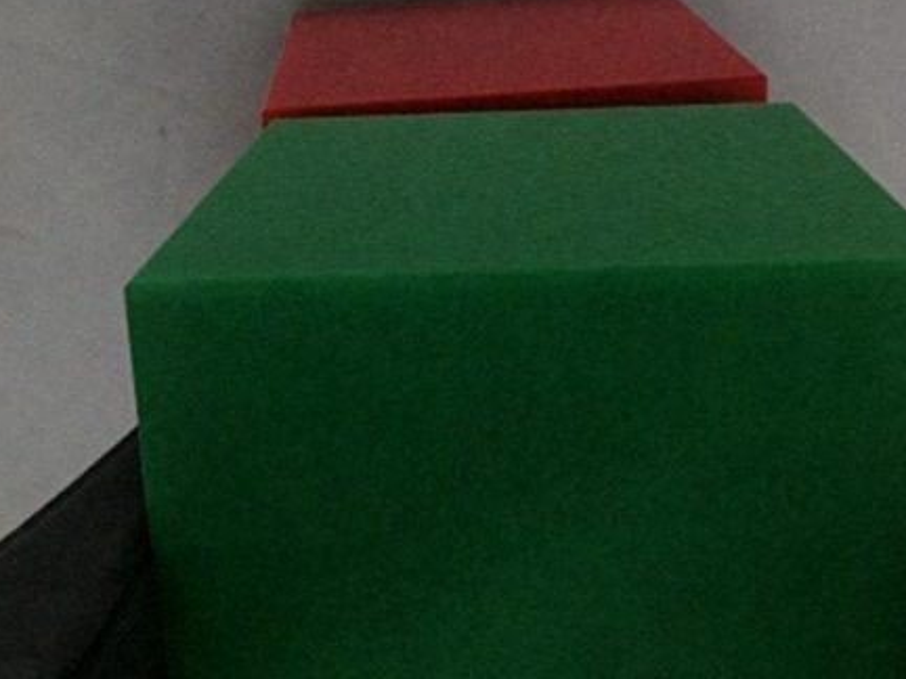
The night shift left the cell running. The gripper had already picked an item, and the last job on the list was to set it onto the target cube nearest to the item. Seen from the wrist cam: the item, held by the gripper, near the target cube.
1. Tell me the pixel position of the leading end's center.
[539, 355]
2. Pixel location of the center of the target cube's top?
[528, 326]
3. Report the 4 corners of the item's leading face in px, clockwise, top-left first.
[270, 118], [795, 100], [788, 574], [307, 587]
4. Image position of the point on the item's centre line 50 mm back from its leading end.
[551, 645]
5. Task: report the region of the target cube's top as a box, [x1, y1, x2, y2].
[257, 74, 771, 557]
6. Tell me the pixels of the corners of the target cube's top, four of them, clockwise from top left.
[257, 109], [771, 74], [765, 516], [306, 557]
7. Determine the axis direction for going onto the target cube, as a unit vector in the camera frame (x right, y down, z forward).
[-0.08, -0.31, 0.95]
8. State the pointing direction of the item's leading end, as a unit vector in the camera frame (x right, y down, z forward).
[0.01, -0.24, 0.97]
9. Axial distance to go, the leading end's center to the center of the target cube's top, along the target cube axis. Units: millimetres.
6 mm
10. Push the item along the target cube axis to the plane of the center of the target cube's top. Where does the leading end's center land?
[533, 331]
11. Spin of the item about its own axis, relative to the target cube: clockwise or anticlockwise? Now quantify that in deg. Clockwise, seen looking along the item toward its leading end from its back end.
clockwise, 1 deg
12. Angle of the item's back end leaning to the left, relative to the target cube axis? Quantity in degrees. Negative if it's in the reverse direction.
4
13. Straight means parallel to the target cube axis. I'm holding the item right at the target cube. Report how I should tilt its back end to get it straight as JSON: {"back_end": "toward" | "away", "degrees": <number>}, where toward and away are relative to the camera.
{"back_end": "away", "degrees": 5}
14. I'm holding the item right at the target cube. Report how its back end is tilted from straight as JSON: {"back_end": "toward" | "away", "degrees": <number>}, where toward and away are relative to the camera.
{"back_end": "toward", "degrees": 5}
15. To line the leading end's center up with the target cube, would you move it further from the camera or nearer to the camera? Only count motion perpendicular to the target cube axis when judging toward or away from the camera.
nearer
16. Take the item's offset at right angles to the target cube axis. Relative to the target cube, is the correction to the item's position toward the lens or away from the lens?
Toward the lens
